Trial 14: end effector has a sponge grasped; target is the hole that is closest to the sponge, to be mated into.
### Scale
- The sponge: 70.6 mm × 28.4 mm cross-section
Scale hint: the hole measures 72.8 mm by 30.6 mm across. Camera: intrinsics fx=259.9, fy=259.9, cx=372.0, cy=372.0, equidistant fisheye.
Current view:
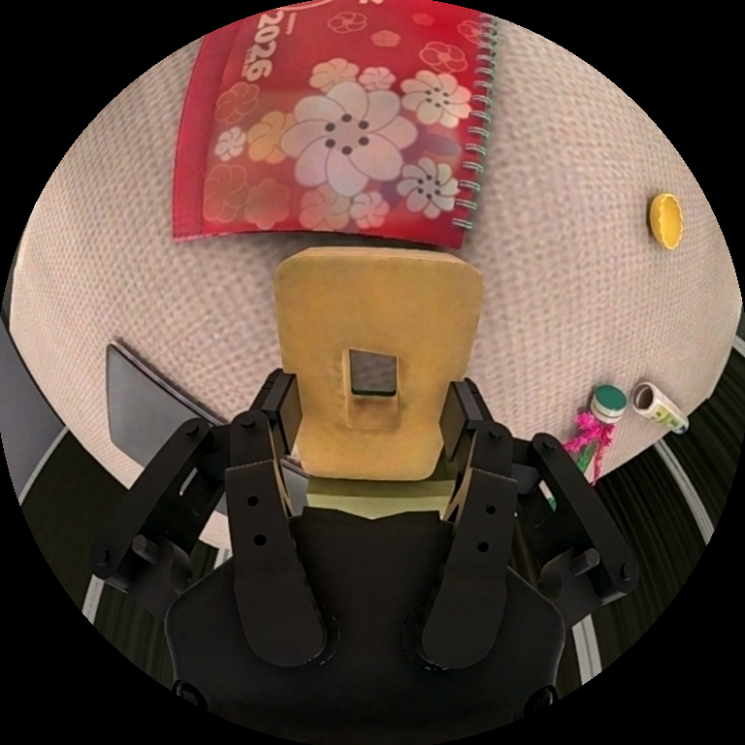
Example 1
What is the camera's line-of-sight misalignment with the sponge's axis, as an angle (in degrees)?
37.2°
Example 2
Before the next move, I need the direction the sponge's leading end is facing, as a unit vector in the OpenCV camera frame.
[-0.05, 0.83, 0.55]
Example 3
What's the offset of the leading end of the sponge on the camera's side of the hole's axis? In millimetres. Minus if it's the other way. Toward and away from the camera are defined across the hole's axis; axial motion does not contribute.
+5.1
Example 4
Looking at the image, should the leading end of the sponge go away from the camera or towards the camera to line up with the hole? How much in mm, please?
away, 5.1 mm
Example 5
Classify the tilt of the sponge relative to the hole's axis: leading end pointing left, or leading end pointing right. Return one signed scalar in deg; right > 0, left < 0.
+1.8
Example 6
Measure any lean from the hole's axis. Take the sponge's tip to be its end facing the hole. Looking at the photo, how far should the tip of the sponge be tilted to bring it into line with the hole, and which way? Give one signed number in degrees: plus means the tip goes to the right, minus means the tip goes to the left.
-1.8°
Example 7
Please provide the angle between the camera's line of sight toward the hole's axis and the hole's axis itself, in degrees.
37.7°
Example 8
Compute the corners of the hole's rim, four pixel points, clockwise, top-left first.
[339, 438], [451, 441], [462, 479], [335, 479]
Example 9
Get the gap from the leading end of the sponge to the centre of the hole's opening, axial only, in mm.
1.0 mm
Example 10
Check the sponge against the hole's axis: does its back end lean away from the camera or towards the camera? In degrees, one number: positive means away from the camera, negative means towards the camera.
+0.5
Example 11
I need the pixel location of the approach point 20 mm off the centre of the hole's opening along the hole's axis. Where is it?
[404, 438]
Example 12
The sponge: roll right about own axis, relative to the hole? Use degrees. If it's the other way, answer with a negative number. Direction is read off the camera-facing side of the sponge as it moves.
-1.4
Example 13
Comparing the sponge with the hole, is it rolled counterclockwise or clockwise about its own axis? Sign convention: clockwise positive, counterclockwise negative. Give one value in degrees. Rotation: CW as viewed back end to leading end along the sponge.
+1.4
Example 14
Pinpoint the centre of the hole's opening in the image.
[399, 460]
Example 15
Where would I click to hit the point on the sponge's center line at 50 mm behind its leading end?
[371, 393]
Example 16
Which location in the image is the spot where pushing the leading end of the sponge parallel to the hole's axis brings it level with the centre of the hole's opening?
[367, 461]
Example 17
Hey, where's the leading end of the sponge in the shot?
[367, 460]
